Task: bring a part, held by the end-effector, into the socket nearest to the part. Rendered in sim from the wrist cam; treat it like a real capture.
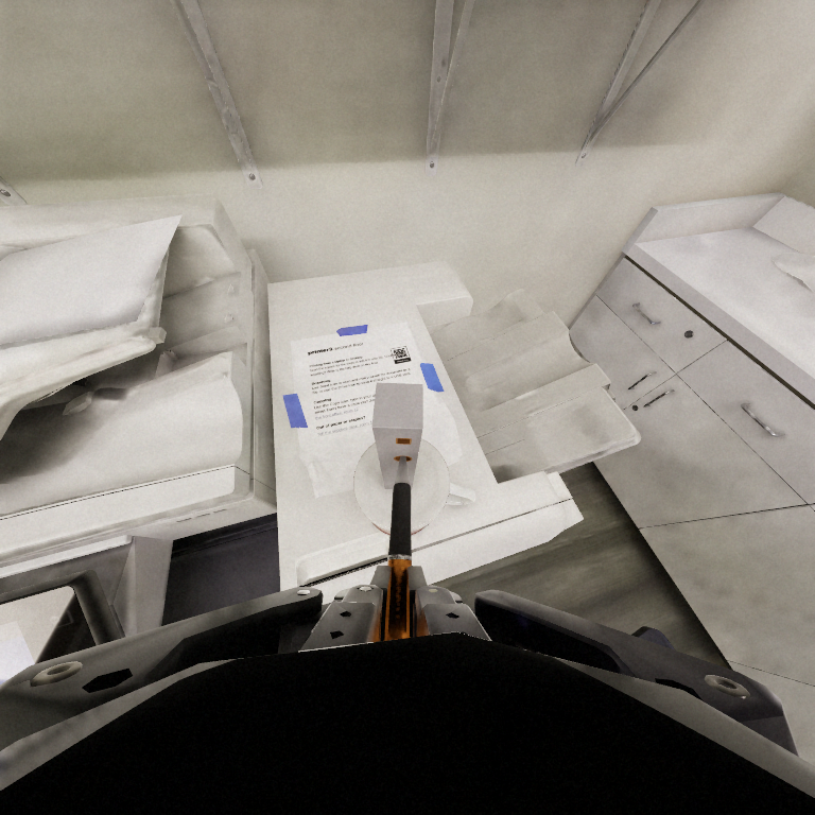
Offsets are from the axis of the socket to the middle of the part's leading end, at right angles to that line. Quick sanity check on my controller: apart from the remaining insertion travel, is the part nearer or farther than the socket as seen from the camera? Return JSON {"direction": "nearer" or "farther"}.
{"direction": "nearer"}

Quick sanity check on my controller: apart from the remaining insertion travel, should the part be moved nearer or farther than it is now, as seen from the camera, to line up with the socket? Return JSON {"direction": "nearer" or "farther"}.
{"direction": "farther"}

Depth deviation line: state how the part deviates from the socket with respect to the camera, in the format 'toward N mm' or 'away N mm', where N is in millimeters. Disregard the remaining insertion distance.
toward 4.3 mm

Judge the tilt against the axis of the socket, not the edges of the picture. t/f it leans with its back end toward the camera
true

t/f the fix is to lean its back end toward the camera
false

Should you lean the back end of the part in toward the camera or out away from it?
away
